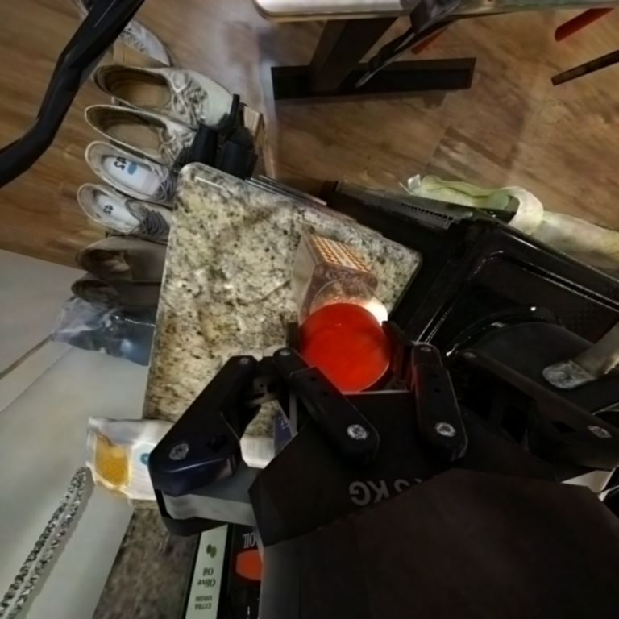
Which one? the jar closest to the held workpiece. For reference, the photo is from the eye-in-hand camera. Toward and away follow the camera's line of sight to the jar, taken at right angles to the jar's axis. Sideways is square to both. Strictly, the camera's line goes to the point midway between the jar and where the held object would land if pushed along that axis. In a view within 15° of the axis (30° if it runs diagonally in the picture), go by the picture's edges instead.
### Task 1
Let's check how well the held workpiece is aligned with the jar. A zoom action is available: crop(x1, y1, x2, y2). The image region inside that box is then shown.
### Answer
crop(230, 240, 400, 410)
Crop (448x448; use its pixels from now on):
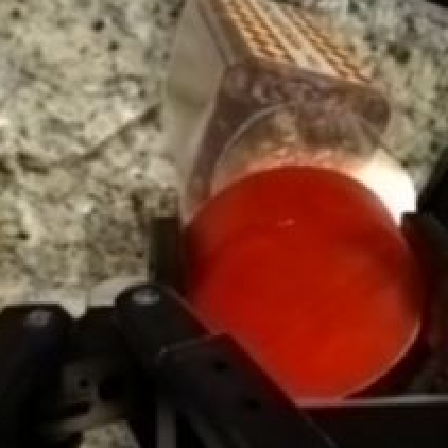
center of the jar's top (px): [321, 226]
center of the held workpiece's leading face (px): [287, 265]
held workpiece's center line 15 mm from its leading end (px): [298, 302]
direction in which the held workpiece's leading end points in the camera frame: [-0.08, -0.47, 0.88]
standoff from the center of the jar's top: 8.2 mm
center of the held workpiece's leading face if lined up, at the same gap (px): [330, 243]
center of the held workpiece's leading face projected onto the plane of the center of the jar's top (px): [280, 247]
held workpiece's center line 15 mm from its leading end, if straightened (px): [302, 303]

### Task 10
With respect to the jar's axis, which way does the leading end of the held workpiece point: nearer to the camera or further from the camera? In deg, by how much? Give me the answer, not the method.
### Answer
2.0° further

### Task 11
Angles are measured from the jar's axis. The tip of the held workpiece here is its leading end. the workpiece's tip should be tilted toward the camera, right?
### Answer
yes

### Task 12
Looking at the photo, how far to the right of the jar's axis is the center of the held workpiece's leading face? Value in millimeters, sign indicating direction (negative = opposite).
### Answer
-12.1

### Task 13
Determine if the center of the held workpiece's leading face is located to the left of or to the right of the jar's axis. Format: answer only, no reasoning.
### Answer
left

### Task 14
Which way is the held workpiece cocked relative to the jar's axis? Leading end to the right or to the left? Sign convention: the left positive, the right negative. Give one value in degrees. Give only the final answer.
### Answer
-2.8

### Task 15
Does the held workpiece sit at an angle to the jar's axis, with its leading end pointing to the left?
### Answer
no

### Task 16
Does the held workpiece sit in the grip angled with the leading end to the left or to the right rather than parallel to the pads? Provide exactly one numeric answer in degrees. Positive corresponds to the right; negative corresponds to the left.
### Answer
-0.8
